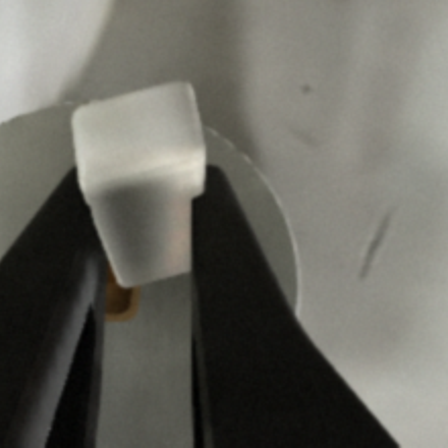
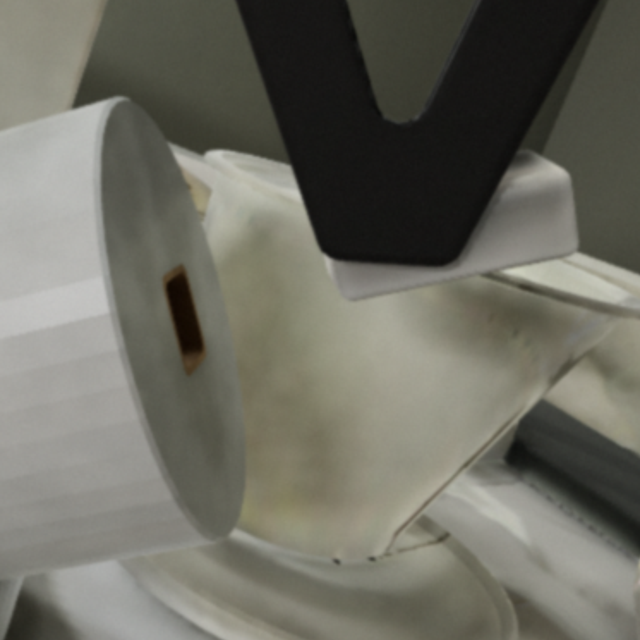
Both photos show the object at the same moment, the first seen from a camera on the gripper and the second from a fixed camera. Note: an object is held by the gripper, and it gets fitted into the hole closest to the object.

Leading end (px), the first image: x=151, y=248
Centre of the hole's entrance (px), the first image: x=87, y=274
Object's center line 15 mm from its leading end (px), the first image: x=141, y=187
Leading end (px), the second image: x=321, y=253
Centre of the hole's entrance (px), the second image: x=185, y=317
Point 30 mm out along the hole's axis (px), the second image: x=410, y=265
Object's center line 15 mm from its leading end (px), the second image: x=451, y=222
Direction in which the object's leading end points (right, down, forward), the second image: [-0.95, 0.21, 0.22]
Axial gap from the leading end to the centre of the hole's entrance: 20.3 mm
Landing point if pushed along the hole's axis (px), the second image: x=158, y=292
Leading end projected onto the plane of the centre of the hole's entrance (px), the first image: x=160, y=311

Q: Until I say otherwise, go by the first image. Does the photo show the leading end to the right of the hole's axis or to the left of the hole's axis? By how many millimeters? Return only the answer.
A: Right, 8.7 mm

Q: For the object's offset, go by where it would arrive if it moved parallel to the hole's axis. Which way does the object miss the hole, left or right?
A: right

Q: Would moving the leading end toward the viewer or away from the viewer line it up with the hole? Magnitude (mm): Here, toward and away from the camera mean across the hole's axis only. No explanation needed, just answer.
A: Away, 7.8 mm

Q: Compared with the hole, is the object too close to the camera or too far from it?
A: Too close

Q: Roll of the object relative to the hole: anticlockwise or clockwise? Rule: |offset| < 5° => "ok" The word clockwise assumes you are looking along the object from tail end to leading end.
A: Anticlockwise

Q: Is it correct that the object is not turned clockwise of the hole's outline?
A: Yes

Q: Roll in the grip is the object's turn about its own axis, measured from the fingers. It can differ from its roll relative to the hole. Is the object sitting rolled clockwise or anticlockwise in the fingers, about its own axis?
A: Anticlockwise
